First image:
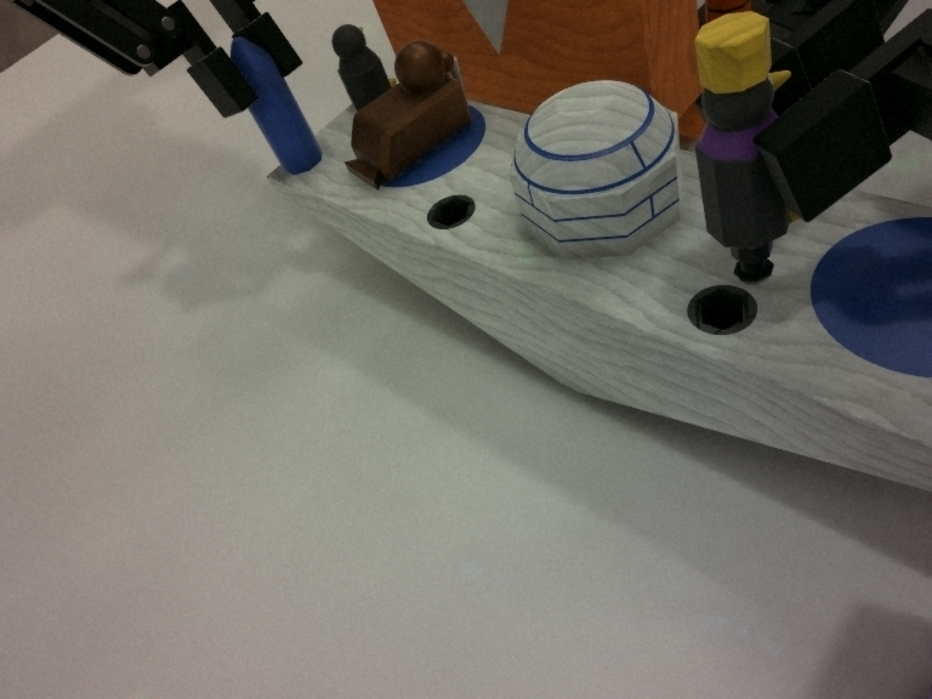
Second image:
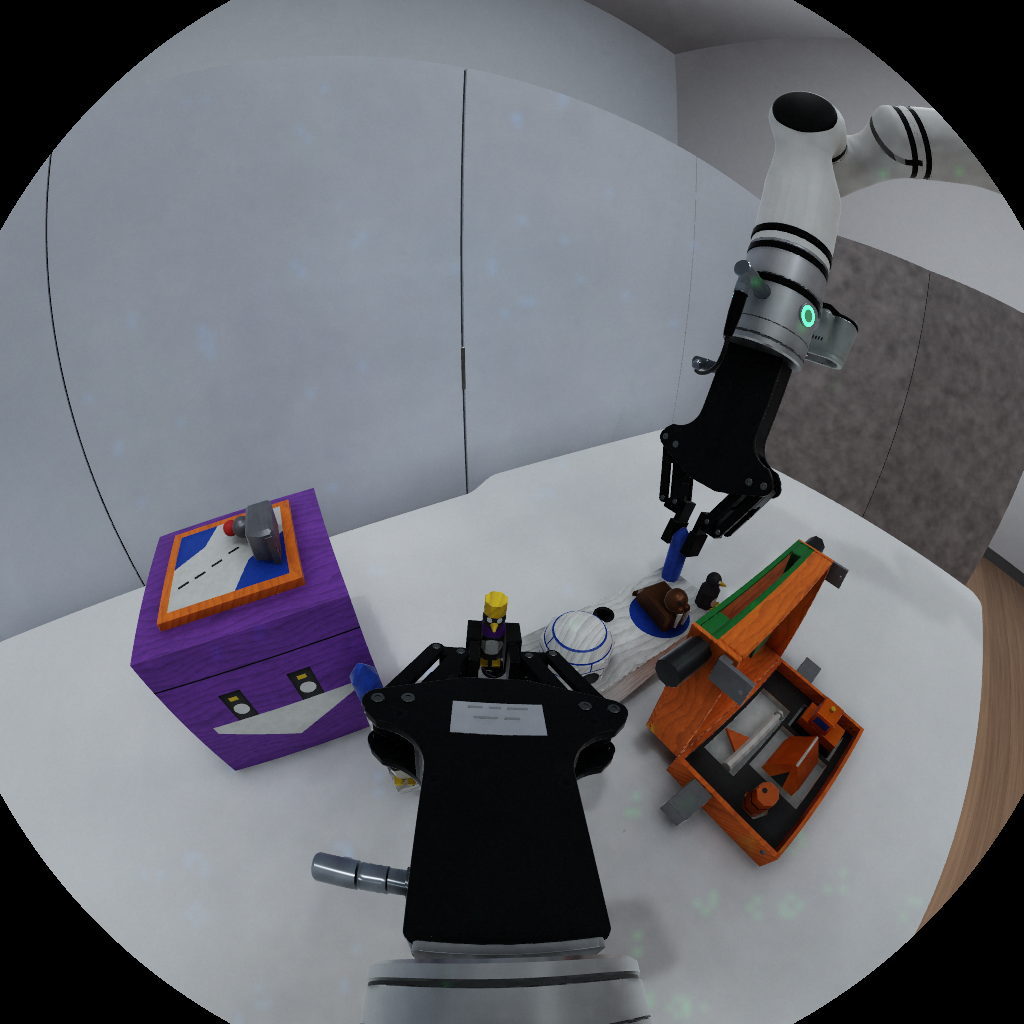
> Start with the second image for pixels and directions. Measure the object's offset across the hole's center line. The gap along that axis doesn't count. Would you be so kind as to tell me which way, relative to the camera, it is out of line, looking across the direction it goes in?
Toward the camera

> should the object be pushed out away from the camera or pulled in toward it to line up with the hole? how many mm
pushed out away from the camera, 5.5 mm

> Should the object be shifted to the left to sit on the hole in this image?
No

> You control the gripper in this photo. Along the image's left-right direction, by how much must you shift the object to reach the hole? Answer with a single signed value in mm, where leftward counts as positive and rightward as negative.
-3.1 mm

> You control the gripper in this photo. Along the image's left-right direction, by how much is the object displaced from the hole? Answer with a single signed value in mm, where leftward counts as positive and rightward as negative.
+3.1 mm

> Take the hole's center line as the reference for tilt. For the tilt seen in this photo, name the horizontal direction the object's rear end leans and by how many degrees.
Right, 5.8°
